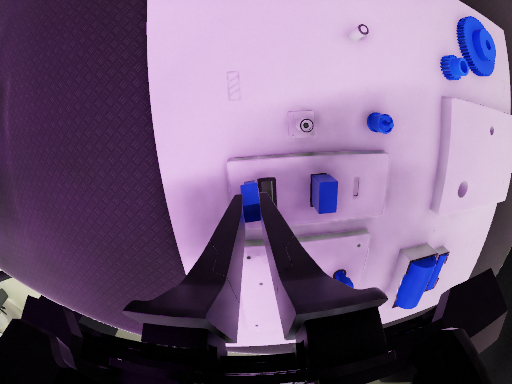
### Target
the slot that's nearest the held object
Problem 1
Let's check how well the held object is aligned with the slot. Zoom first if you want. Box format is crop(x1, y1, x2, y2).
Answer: crop(200, 120, 300, 220)
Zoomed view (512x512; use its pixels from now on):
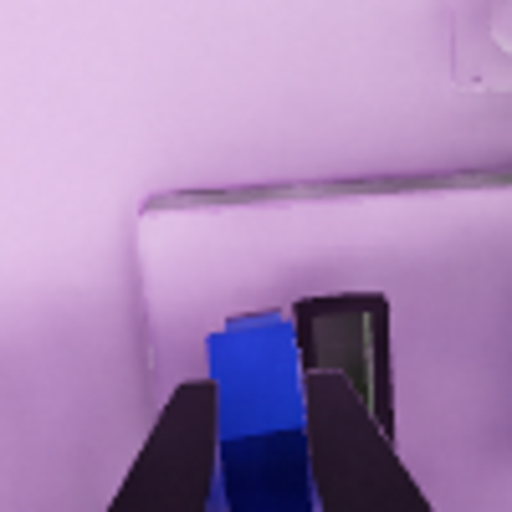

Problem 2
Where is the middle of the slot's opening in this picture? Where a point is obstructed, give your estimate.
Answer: (345, 384)

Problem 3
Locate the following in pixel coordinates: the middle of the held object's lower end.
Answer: (266, 383)

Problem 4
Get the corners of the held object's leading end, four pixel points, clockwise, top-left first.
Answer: (224, 316), (280, 306), (306, 448), (253, 456)

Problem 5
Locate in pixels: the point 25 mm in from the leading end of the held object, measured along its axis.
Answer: (267, 473)

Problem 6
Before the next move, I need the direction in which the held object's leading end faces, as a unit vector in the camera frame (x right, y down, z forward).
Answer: [-0.02, -0.35, 0.94]

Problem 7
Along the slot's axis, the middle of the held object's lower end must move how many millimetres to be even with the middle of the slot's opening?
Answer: 11.5 mm

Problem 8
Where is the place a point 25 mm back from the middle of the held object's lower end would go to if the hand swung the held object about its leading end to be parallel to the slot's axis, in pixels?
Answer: (267, 473)

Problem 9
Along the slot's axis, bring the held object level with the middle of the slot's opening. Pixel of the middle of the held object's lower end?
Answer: (266, 351)

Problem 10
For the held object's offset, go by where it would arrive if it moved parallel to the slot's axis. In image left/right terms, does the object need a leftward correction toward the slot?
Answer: No

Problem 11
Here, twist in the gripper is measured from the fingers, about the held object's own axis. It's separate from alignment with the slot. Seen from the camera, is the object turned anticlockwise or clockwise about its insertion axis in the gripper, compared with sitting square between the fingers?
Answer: Anticlockwise

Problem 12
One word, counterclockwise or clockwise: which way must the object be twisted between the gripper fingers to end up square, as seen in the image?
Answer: clockwise

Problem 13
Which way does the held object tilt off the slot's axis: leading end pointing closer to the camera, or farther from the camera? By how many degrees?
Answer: 0°

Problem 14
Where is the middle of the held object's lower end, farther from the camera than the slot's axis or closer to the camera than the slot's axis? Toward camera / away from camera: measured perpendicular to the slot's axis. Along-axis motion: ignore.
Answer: closer

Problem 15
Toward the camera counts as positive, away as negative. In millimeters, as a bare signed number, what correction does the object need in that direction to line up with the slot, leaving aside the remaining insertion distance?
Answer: -5.6
